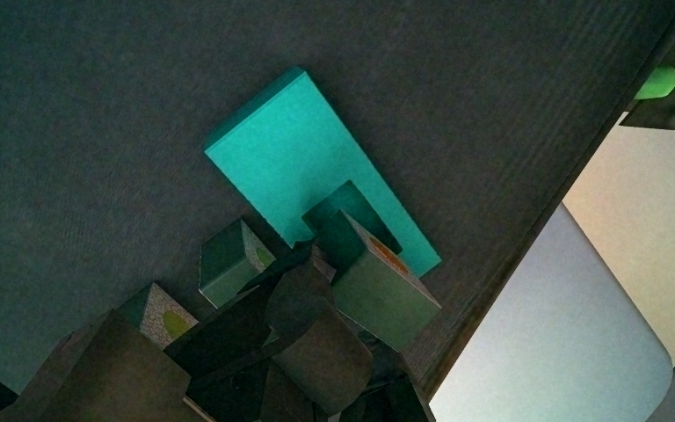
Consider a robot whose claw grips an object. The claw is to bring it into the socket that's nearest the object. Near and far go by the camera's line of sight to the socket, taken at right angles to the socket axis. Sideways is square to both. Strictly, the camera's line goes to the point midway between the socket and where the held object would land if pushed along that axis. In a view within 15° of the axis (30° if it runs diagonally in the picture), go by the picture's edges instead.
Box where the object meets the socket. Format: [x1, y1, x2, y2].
[210, 110, 450, 350]
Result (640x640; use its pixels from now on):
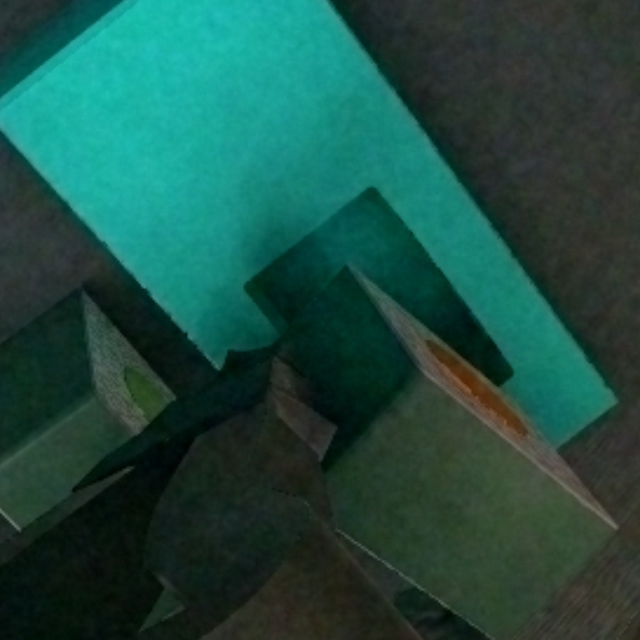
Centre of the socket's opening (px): (384, 331)
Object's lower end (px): (386, 386)
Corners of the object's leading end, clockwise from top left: (345, 259), (518, 402), (424, 502), (246, 368)
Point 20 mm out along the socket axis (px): (423, 392)
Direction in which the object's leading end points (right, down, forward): [-0.23, -0.34, 0.91]
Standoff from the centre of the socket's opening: 4 mm
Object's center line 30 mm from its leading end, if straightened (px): (448, 492)
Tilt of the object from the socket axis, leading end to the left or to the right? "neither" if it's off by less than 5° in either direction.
neither
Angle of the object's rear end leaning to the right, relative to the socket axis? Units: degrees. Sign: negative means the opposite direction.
1
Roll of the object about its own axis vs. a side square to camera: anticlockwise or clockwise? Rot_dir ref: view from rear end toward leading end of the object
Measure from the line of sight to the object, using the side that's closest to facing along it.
Anticlockwise
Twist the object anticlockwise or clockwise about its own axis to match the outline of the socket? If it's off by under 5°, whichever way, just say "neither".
Clockwise
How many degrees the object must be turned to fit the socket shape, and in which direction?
11° clockwise
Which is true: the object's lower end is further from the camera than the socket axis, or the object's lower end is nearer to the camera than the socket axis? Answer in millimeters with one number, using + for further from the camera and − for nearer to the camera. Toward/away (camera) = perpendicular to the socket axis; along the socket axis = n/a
6
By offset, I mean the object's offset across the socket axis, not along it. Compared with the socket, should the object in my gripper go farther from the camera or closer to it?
It should go closer to the camera.
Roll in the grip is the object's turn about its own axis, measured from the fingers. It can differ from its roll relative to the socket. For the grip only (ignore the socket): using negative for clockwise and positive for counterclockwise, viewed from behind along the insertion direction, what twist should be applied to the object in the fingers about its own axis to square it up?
-13°
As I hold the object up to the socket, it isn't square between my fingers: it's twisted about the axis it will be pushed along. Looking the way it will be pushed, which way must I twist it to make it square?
Clockwise
